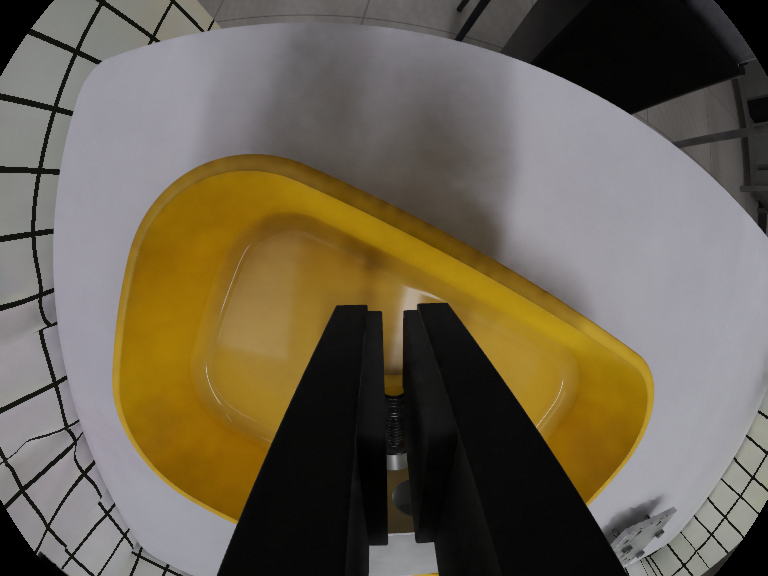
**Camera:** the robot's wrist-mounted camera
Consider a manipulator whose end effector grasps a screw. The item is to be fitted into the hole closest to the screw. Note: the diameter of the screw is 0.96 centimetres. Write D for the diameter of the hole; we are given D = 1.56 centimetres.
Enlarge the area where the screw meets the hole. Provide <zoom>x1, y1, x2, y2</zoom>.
<zoom>270, 356, 490, 576</zoom>
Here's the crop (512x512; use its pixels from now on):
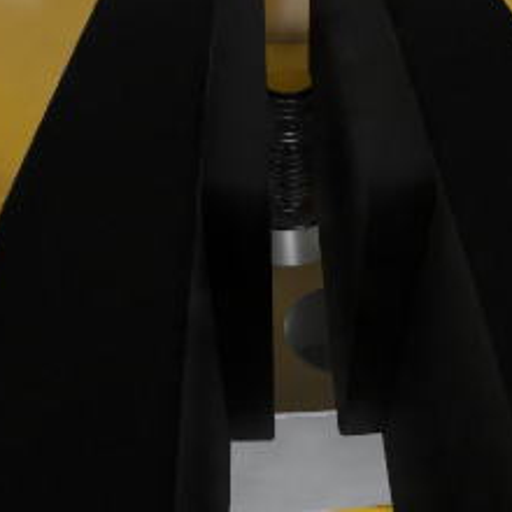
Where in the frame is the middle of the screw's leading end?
(288, 239)
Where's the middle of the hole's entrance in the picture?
(346, 327)
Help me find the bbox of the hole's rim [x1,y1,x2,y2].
[284, 285, 407, 373]
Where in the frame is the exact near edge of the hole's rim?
(344, 373)
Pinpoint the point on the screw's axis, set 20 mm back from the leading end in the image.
(288, 87)
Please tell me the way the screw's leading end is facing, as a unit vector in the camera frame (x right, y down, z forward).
[0.02, 0.98, 0.18]
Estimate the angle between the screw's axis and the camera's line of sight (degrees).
47.0°
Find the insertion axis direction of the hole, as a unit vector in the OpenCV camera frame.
[-0.01, 0.98, 0.19]
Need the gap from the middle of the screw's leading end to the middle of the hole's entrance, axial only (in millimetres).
18.5 mm
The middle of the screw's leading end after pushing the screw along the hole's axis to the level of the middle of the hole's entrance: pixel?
(284, 341)
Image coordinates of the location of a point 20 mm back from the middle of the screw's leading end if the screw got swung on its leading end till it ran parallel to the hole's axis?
(293, 87)
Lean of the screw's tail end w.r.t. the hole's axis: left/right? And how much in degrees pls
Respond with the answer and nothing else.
Left, 1.5°
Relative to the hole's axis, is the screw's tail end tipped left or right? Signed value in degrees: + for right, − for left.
-1.5
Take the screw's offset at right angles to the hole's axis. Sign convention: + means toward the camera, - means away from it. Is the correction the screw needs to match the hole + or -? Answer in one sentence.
The correction is -.
